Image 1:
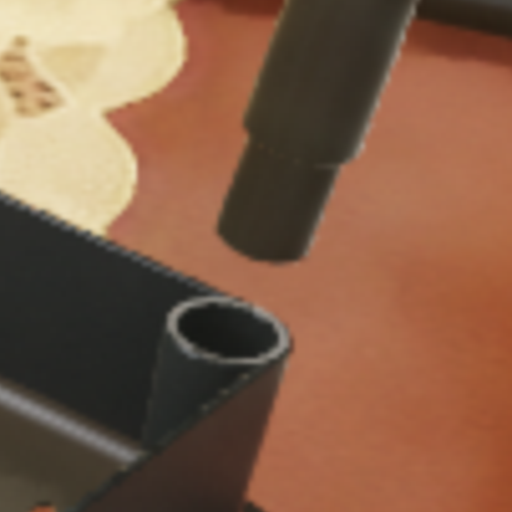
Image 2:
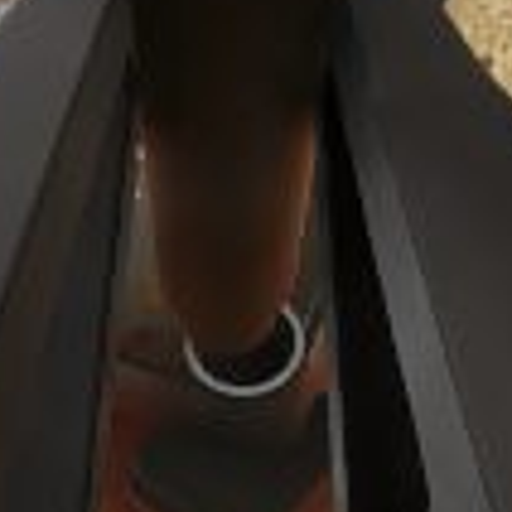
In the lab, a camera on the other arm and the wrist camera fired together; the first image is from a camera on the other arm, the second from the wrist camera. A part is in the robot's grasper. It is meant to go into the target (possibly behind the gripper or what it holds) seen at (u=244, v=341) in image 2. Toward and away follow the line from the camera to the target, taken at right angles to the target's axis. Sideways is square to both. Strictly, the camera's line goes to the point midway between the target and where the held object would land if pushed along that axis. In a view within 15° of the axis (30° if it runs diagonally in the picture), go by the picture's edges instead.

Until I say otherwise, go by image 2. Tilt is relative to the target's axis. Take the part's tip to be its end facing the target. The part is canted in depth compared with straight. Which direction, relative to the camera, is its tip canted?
Away from the camera
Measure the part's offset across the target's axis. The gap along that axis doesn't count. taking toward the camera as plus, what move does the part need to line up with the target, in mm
-1.3 mm
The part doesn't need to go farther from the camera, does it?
Yes, it does.
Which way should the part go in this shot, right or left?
It should go right.
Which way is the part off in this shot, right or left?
It's off to the left.
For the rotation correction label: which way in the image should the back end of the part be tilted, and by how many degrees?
Left, 3°
